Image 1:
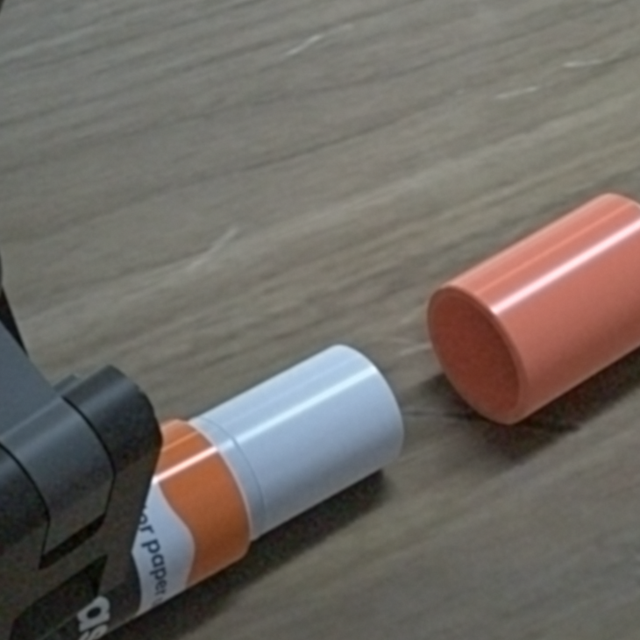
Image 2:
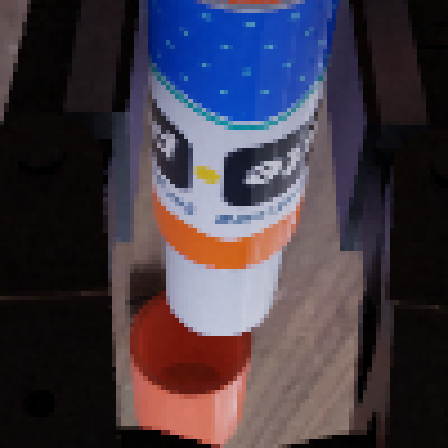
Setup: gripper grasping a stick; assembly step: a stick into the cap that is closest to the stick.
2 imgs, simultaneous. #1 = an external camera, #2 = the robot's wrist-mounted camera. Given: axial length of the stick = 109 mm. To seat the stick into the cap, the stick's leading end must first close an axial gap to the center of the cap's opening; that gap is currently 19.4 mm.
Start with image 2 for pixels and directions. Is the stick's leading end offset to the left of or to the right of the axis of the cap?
right
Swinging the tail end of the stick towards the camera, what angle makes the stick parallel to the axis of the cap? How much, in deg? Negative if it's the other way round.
-3.2
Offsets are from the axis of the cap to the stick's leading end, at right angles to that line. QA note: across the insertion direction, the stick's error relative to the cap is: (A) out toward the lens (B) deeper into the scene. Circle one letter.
B
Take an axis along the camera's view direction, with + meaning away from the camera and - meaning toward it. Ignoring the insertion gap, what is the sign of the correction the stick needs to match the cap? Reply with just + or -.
-
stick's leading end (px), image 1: (362, 403)
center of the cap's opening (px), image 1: (475, 355)
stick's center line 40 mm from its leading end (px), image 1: (160, 512)
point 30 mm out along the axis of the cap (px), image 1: (330, 441)
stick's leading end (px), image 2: (220, 286)
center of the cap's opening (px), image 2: (190, 339)
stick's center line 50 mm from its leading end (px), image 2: (231, 144)
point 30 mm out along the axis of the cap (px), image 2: (193, 267)
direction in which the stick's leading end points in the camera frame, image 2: [0.00, 0.54, 0.84]
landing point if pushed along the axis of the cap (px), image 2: (217, 331)
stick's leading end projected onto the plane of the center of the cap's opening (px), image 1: (454, 349)
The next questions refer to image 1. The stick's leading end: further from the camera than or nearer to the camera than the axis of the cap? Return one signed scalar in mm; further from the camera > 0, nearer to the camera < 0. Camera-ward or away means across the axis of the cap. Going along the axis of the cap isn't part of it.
5.0
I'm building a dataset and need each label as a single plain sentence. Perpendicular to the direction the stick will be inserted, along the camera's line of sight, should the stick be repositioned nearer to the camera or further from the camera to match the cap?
It should be repositioned nearer to the camera.
